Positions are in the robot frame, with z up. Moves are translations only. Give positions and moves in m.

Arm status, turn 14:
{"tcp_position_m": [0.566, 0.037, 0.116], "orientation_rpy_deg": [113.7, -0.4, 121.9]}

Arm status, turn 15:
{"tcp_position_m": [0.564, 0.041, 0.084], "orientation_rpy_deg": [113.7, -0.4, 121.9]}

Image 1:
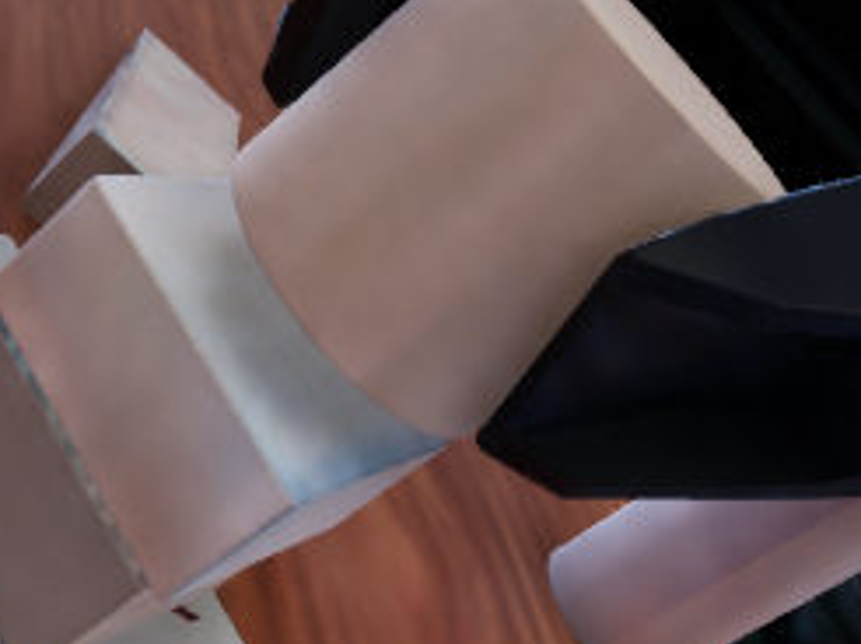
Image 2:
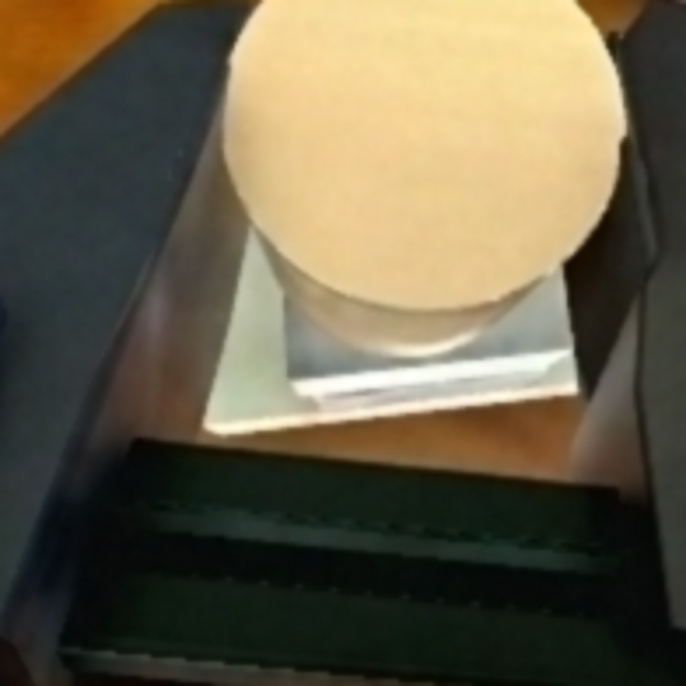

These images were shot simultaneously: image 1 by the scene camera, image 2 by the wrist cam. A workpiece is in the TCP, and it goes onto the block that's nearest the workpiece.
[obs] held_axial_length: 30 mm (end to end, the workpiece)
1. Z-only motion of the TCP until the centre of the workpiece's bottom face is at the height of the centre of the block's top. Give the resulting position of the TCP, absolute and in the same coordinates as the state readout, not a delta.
[0.564, 0.041, 0.077]
